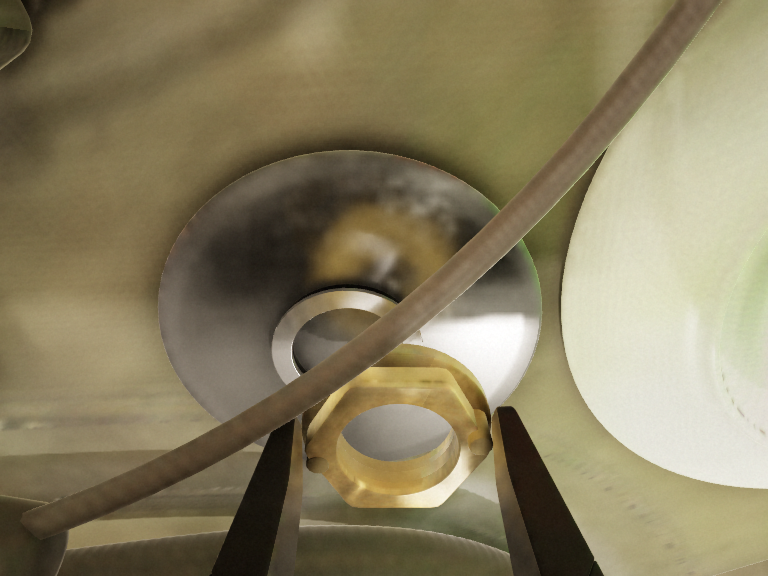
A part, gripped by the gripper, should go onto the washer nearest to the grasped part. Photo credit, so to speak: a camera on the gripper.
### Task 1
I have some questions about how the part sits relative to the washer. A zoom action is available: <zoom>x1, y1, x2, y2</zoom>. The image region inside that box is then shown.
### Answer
<zoom>280, 156, 700, 576</zoom>
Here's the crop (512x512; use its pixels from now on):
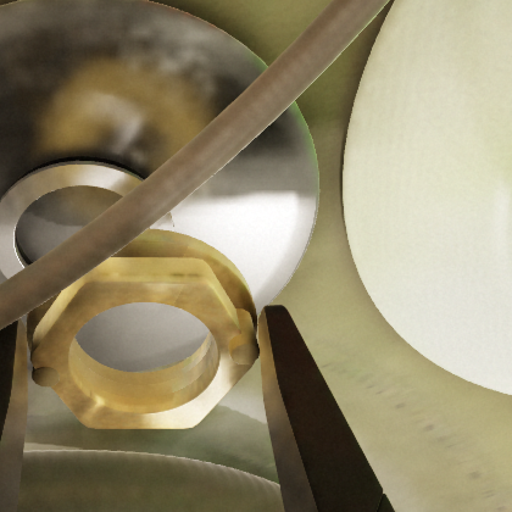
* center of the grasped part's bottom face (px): x=141, y=321
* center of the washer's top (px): x=82, y=242
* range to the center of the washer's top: 16.5 cm
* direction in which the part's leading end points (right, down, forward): [-0.02, -0.48, 0.88]
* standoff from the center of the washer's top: 29.4 mm
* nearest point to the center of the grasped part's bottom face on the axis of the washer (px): x=79, y=333
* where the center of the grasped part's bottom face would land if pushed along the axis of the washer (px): x=134, y=231

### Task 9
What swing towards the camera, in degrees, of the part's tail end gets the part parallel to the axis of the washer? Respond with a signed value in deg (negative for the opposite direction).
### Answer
-3.5

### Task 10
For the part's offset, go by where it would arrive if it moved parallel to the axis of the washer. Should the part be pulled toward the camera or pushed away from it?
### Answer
pushed
